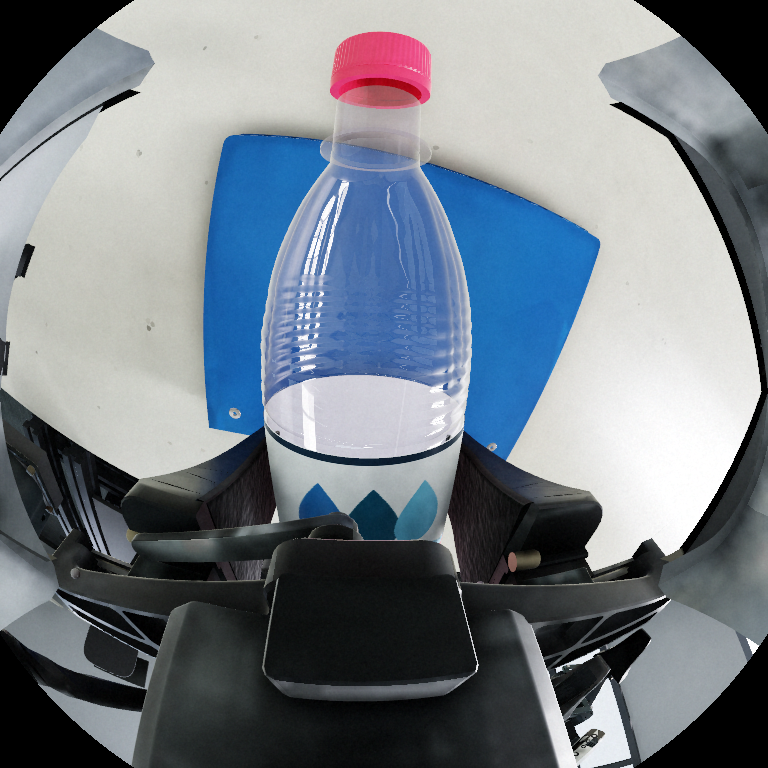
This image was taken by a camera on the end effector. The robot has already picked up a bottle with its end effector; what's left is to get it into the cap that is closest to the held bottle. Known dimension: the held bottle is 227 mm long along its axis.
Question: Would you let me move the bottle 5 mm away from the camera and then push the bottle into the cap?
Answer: Not yet. Tilt the bottle's tail end 11° away from the camera, pivoting on its leading end. Then make that move, and guide it straight in.

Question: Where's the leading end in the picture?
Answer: (378, 106)

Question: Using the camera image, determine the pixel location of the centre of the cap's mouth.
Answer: (380, 93)

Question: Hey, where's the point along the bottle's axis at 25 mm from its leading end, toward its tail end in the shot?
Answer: (374, 176)

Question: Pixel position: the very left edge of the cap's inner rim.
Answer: (338, 92)

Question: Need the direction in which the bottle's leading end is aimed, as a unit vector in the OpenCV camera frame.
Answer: [0.05, -0.95, -0.32]

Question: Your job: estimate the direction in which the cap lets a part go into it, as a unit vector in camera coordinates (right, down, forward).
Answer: [0.06, -0.87, -0.49]

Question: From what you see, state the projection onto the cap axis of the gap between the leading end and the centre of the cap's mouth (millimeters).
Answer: 7

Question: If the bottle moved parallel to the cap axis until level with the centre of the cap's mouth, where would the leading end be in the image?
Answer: (380, 88)
